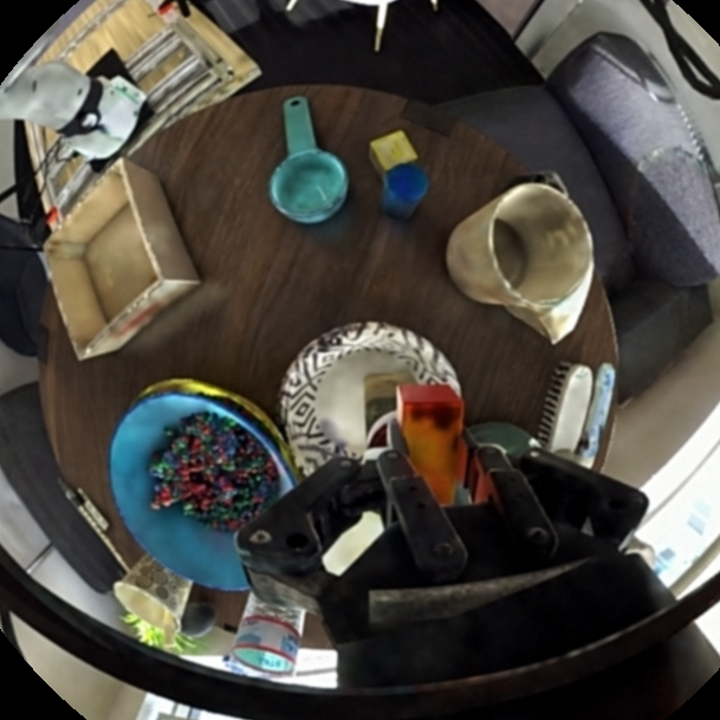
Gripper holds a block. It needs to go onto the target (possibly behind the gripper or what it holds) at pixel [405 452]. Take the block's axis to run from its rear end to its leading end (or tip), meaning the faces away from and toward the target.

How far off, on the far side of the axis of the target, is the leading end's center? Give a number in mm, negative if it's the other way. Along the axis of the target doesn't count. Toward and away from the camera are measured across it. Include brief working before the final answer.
Leading end at (421, 434), target at (405, 452)
Gap along the axis ≈ 1.3 mm
Pushed straight on, it lands at (421, 433)
Its miss has a component of 12.6 px to the near side
Scale that way ≈ 1.53 px/mm
Offset = 12.6 / 1.53 = 8.2 mm
Answer: -8.2

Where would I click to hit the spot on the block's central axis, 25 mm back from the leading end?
(429, 455)

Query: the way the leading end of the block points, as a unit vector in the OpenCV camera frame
[-0.02, -0.20, 0.98]

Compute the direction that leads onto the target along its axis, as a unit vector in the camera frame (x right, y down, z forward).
[-0.05, -0.19, 0.98]

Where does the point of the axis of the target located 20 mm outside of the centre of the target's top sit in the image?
(410, 469)

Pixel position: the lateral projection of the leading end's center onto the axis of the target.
(406, 453)
